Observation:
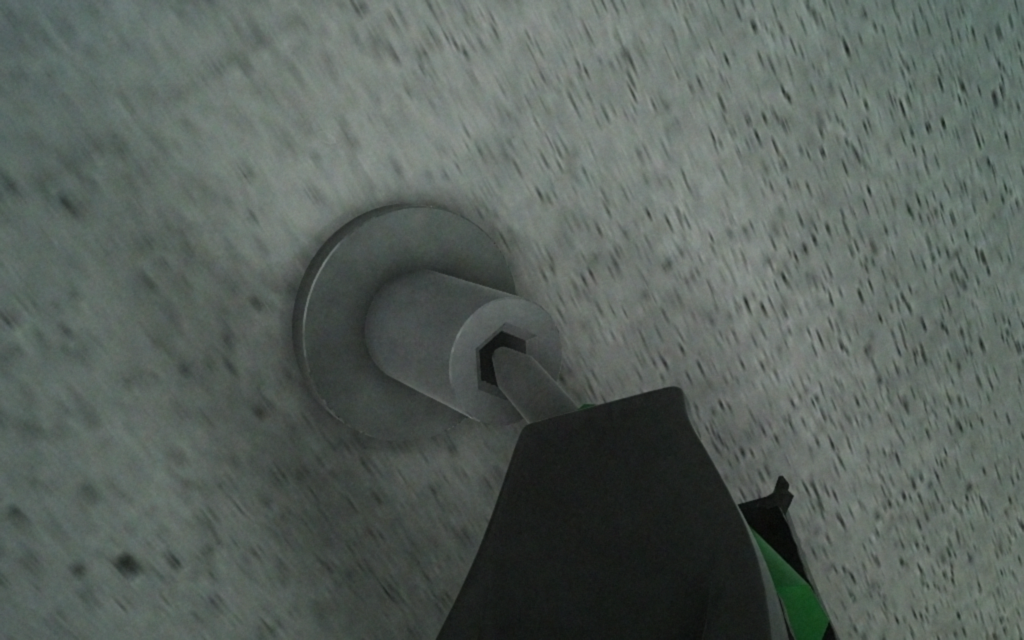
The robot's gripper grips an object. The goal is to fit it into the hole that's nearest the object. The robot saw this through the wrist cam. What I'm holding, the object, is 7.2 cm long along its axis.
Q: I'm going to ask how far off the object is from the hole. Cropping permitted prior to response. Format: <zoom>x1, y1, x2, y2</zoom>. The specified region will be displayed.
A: <zoom>390, 230, 670, 510</zoom>
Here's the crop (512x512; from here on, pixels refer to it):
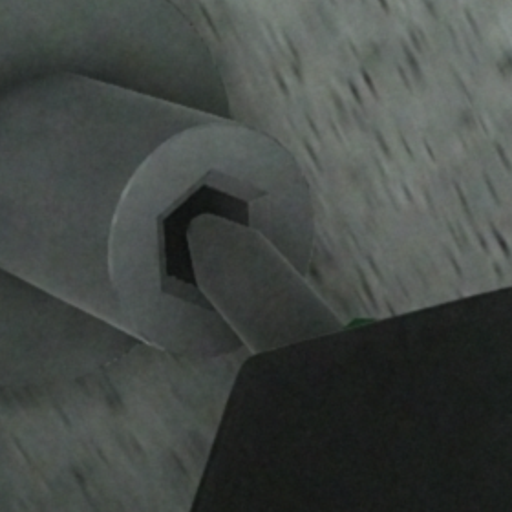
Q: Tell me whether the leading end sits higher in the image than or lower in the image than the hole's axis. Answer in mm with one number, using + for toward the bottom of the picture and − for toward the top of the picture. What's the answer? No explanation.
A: -0.7
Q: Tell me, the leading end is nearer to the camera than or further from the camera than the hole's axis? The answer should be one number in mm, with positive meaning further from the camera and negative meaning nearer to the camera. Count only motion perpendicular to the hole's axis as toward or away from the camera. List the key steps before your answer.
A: Leading end at [202, 228], hole at [216, 242]
Gap along the axis ≈ 6.1 mm
Pushed straight in, it lands at [167, 214]
Its miss has a component of 55.7 px nearer to the camera
Scale that way ≈ 9.32 px/mm
Offset = 55.7 / 9.32 = 6.0 mm
Answer: -6.0
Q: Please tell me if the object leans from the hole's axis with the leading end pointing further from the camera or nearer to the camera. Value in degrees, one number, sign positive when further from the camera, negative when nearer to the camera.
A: +2
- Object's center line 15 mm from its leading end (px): [272, 308]
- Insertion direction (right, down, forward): [-0.52, -0.17, 0.84]
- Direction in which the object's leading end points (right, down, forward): [-0.38, -0.40, 0.83]
